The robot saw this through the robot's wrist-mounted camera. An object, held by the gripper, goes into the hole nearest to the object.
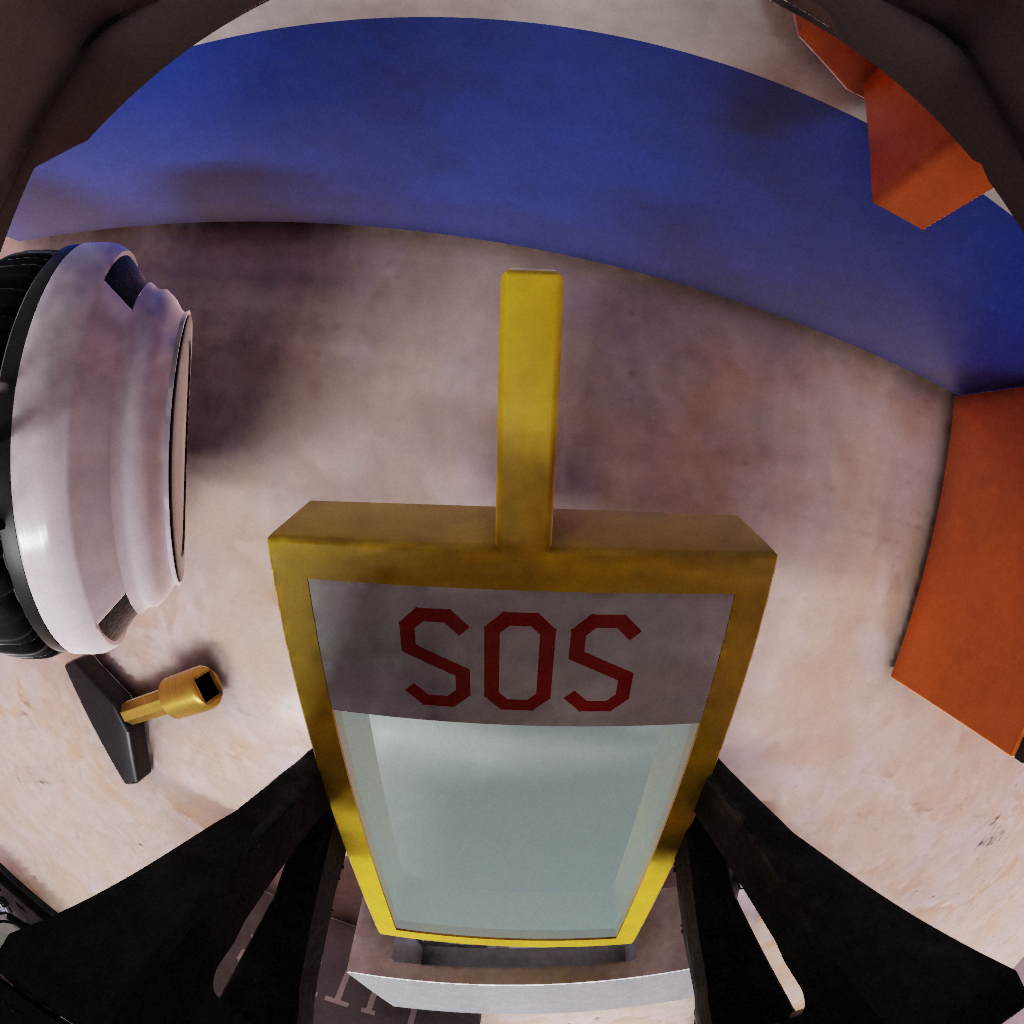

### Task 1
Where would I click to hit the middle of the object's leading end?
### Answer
(506, 923)

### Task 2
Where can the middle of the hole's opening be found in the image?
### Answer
(511, 942)

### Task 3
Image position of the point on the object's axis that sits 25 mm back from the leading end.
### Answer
(508, 884)

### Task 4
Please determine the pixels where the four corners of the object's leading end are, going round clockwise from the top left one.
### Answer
(387, 889), (627, 898), (634, 944), (377, 934)

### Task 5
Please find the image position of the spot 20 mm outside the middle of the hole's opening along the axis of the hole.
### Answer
(504, 921)

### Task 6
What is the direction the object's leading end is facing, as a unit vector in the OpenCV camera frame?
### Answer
[-0.03, 0.94, 0.34]

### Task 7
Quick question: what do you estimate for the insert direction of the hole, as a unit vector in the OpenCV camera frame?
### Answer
[0.10, 0.91, 0.40]

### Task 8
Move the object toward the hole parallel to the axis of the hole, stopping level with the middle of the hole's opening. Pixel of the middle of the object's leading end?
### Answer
(511, 936)

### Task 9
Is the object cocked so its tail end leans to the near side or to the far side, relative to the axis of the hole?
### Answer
far side

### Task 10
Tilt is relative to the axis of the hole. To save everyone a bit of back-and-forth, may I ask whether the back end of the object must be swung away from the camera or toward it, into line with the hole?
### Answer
Toward

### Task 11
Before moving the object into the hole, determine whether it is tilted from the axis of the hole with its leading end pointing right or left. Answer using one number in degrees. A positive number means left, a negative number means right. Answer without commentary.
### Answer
+8

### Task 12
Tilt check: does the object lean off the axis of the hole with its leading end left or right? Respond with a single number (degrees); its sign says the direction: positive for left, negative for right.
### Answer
+8

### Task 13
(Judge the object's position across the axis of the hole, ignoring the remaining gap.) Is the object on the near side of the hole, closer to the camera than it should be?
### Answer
No

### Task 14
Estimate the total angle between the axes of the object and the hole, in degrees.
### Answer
8
